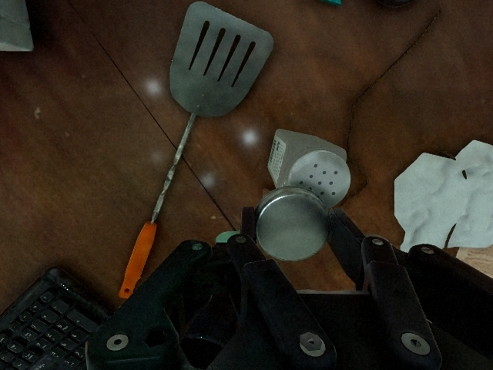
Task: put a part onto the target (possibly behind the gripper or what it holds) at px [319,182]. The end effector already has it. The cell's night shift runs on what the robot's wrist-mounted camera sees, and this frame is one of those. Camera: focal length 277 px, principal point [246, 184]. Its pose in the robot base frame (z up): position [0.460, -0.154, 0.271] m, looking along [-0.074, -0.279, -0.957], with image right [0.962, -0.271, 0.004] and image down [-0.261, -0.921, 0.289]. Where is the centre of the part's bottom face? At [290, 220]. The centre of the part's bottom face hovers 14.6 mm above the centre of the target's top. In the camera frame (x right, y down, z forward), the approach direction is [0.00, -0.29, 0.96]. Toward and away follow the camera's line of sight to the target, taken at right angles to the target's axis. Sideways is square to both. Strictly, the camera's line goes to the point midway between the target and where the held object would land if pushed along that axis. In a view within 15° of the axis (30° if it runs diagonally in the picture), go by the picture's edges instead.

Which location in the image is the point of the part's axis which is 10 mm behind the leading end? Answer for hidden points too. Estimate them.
[292, 228]

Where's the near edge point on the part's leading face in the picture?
[270, 190]

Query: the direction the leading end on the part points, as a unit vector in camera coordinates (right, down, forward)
[-0.01, -0.31, 0.95]

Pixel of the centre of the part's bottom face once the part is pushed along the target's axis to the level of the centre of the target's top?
[286, 211]

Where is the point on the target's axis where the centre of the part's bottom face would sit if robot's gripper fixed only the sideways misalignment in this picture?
[326, 189]

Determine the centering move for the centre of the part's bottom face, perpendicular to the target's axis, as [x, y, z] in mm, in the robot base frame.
[24.7, 13.3, 0.0]

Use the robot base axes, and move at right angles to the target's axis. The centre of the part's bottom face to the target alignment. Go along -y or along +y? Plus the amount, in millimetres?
13.3 mm +y

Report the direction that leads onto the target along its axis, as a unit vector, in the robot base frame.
[0.00, 0.00, -1.00]

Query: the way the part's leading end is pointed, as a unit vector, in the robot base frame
[0.00, 0.02, -1.00]

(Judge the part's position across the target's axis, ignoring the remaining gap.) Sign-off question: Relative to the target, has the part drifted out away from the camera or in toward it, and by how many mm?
Out away from the camera, 5.7 mm

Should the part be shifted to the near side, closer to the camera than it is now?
Yes

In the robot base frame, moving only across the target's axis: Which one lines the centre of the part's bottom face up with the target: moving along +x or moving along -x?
+x
